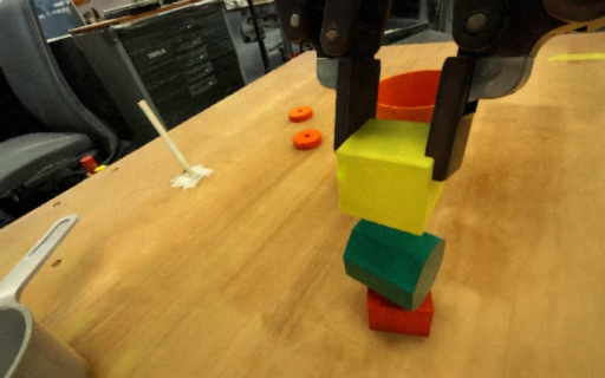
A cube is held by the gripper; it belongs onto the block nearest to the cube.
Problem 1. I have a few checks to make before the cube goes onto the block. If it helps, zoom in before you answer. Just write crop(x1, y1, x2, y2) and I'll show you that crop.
crop(330, 100, 540, 310)
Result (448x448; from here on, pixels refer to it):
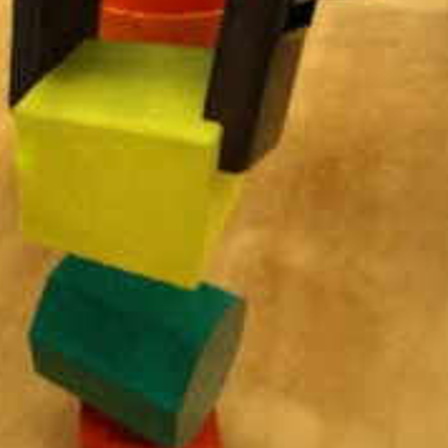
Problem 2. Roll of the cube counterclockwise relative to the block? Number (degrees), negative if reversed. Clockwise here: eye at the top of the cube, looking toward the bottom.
8
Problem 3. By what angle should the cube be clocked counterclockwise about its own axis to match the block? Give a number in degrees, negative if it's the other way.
-8
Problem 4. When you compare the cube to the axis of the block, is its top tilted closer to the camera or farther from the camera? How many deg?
0°
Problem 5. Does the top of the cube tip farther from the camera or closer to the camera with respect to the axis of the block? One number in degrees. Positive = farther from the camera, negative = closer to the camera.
0
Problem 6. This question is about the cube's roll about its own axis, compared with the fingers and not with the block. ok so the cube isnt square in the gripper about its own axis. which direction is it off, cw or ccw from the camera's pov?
ccw
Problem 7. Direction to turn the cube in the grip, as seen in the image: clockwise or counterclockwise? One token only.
clockwise
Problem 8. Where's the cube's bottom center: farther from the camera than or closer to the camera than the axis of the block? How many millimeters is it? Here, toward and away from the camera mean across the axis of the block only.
closer, 5 mm
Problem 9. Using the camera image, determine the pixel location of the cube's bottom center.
(131, 214)
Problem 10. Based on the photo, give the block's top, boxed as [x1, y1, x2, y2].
[45, 232, 236, 347]
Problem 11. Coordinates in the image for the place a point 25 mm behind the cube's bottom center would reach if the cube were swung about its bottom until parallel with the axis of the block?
(129, 106)
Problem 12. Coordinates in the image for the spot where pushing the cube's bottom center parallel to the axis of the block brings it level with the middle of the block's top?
(133, 298)
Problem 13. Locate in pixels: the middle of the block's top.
(135, 283)
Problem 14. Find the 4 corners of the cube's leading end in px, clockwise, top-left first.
(84, 155), (244, 187), (195, 294), (20, 241)
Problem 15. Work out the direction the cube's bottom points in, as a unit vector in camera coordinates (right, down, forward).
[0.21, 0.77, 0.60]
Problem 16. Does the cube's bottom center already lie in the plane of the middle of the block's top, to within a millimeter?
no
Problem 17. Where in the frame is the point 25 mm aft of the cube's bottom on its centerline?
(128, 107)
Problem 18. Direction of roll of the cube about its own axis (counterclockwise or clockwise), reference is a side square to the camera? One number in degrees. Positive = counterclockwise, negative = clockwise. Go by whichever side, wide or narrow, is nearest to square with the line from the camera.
-22
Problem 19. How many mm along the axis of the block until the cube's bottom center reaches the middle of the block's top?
25 mm
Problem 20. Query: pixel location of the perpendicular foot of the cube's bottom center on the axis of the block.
(134, 199)
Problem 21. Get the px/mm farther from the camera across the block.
3.3
